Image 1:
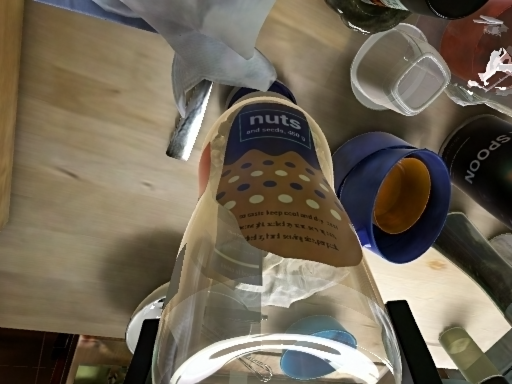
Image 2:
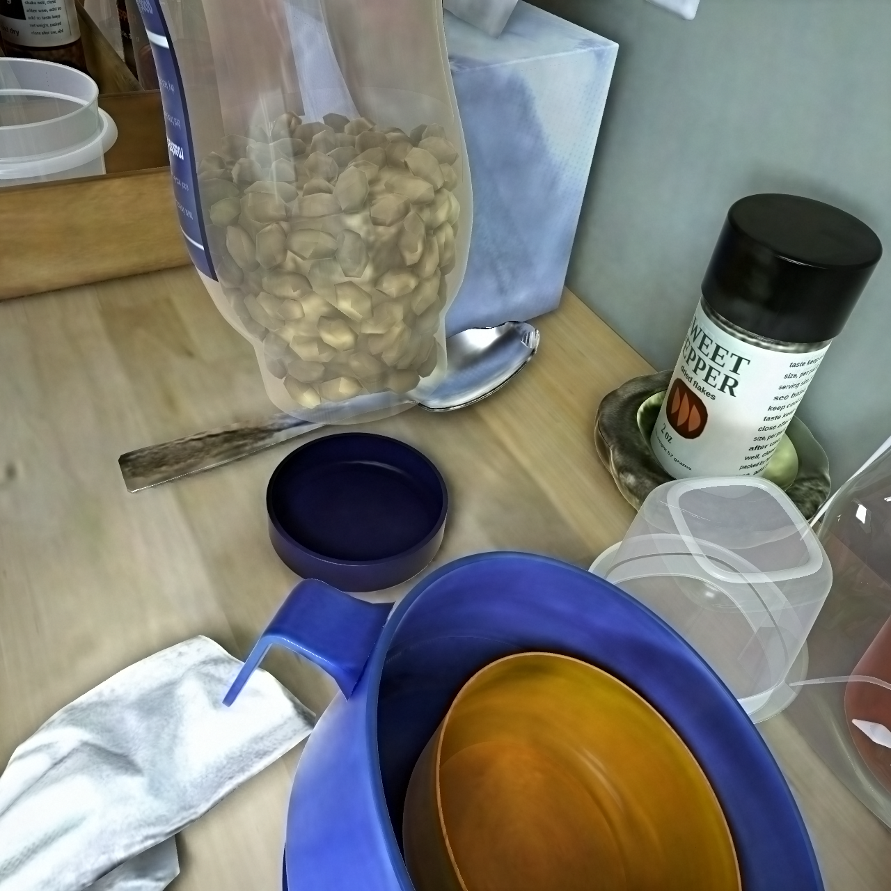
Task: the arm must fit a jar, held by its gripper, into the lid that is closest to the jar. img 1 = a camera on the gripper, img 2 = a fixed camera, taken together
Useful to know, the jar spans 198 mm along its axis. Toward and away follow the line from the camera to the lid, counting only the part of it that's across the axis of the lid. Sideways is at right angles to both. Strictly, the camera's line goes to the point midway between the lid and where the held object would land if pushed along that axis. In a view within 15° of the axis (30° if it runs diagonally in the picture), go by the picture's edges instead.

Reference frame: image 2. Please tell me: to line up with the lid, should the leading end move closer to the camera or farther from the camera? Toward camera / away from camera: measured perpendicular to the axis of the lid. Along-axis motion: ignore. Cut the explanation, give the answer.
closer

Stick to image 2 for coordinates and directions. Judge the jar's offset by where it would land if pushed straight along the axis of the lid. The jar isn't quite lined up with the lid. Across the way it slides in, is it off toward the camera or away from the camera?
away

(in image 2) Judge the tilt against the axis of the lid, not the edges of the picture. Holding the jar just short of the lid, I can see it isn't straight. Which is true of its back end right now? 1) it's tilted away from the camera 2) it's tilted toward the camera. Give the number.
1

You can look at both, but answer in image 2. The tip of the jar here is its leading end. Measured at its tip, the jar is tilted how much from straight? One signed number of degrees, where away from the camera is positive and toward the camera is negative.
-6°

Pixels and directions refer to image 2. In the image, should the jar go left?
No

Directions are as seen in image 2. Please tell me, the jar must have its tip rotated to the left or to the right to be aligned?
To the left.

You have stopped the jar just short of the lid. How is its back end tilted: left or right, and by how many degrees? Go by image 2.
Left, 9°
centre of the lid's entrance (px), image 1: (262, 116)
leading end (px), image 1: (263, 129)
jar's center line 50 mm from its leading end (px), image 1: (264, 160)
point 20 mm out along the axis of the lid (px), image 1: (267, 124)
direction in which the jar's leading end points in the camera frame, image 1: [0.00, -0.56, 0.83]
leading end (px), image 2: (356, 369)
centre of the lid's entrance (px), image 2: (358, 493)
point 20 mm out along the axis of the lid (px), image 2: (360, 454)
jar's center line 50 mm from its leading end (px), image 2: (334, 227)
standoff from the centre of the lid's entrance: 48.1 mm
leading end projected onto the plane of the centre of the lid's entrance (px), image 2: (352, 470)
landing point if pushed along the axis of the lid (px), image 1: (252, 109)

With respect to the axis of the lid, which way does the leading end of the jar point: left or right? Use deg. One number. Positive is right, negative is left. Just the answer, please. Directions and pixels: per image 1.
10

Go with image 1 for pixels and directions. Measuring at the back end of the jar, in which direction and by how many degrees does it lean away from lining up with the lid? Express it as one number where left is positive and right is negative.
+10°
